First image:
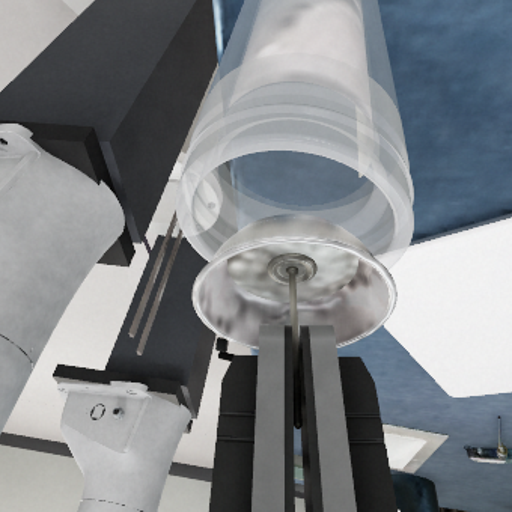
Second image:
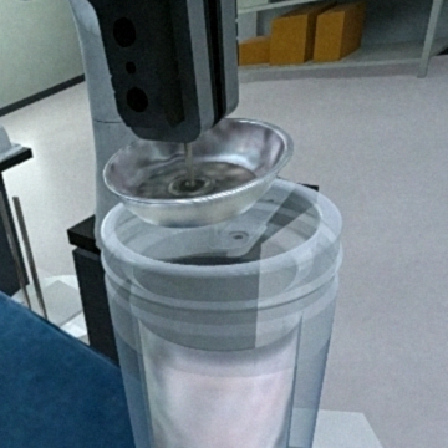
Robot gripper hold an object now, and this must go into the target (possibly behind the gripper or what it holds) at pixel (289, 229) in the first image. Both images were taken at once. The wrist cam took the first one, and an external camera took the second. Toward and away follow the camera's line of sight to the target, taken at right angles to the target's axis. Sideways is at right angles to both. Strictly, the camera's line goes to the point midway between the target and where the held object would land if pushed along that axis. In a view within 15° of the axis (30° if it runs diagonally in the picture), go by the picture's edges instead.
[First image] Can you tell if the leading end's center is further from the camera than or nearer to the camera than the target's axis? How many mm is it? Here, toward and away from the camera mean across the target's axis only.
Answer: 4 mm further

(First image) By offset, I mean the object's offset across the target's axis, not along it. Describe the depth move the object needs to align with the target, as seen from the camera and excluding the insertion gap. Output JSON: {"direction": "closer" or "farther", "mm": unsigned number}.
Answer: {"direction": "closer", "mm": 4}

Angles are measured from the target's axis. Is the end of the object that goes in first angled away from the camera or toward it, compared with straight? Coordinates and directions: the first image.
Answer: away

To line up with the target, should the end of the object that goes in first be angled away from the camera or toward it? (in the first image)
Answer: toward

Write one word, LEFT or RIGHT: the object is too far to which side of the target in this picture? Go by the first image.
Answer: RIGHT

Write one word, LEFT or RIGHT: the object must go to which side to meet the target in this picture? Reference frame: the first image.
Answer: LEFT

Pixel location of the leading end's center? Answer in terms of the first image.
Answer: (291, 253)

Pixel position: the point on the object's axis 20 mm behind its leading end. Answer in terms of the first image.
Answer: (294, 325)

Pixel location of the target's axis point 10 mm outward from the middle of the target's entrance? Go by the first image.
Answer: (285, 261)

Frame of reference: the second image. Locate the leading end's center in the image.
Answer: (192, 200)

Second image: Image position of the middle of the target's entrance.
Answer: (206, 215)

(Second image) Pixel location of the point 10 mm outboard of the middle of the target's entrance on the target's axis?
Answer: (206, 185)

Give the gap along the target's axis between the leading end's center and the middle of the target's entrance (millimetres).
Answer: 5

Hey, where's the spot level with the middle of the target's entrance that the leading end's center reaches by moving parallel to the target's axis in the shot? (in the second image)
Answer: (193, 214)

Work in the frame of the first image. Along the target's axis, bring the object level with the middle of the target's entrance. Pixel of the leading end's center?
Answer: (293, 238)

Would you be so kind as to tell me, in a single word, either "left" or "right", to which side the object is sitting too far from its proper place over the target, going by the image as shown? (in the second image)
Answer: left

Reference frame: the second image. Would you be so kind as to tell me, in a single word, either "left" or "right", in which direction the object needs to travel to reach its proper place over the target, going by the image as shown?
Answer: right
